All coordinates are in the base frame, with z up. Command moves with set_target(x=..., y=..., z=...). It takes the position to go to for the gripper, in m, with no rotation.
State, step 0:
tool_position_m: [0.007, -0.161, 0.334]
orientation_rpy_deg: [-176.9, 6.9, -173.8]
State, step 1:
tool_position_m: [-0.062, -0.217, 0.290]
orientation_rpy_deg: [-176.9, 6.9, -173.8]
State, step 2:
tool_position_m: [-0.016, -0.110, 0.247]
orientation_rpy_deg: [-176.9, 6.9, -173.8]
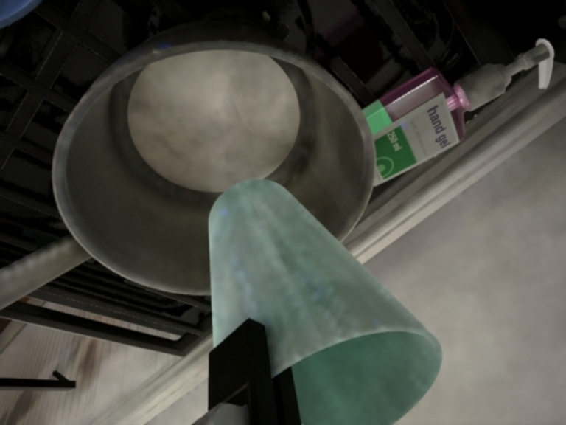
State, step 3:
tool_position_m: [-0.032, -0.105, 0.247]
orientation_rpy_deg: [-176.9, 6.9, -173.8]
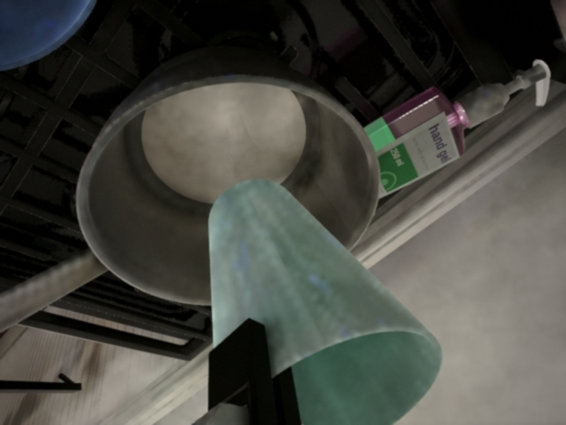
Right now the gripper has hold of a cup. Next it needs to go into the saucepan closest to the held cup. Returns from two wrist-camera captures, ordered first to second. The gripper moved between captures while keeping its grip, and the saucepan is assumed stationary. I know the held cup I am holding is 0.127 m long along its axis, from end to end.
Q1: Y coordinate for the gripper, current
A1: -0.105 m
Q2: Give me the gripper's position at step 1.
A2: [-0.062, -0.217, 0.290]
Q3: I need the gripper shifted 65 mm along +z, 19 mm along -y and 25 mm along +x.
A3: set_target(x=-0.007, y=-0.124, z=0.312)
